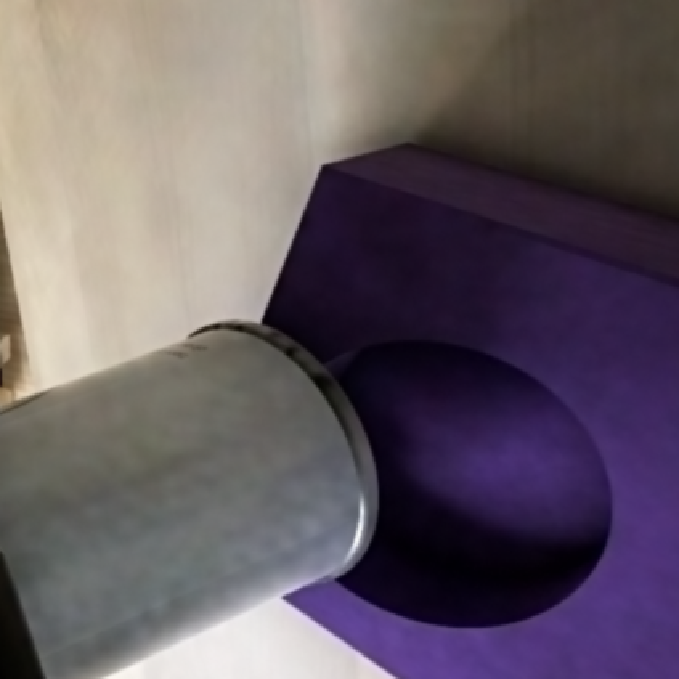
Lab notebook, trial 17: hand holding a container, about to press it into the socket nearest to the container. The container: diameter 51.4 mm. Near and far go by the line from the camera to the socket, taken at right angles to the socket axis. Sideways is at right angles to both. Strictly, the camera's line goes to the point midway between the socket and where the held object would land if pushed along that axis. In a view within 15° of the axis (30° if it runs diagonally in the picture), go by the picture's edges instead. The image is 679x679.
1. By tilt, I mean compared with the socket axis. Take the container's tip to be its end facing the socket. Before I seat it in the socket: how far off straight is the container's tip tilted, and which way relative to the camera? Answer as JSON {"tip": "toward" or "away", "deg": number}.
{"tip": "toward", "deg": 16}
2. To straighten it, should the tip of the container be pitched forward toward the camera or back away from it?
The tip should be pitched back away from the camera.
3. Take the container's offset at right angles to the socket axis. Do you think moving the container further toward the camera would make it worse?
No
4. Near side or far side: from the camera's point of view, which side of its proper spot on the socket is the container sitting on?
Far side
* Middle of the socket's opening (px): (414, 488)
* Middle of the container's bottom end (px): (259, 452)
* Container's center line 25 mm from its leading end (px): (147, 498)
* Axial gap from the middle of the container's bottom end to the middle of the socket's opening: 9 mm
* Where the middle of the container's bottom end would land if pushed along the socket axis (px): (287, 436)
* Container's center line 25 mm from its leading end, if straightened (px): (177, 499)
